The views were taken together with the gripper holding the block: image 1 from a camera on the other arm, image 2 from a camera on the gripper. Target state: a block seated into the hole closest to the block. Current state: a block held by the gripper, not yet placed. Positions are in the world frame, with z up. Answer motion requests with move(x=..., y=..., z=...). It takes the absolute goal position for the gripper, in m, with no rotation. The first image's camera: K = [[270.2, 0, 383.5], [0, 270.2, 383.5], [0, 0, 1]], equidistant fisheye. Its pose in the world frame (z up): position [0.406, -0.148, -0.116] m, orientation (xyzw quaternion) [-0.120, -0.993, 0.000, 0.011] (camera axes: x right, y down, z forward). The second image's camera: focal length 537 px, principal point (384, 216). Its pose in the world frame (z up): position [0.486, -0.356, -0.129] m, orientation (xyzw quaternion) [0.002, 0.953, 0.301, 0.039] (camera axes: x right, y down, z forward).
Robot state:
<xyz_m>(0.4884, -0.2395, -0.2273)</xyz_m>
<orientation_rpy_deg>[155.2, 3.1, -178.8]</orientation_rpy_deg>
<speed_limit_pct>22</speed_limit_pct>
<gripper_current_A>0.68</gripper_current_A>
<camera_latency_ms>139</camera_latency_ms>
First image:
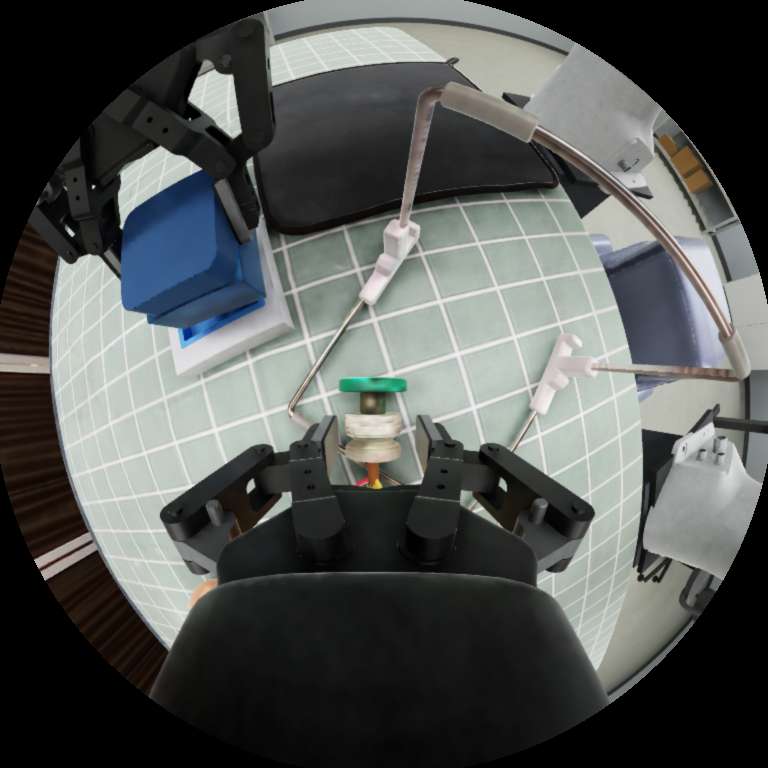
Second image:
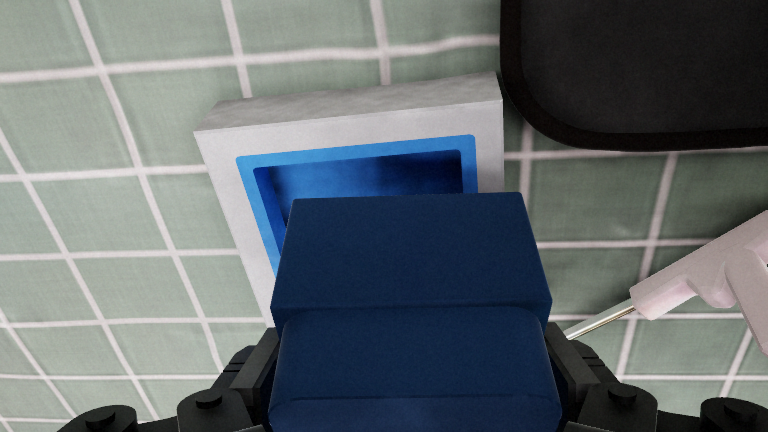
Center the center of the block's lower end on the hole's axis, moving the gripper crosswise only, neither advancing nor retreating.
move(x=0.5018, y=-0.2400, z=-0.2273)
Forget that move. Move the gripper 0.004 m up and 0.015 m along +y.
move(x=0.4884, y=-0.2245, z=-0.2233)
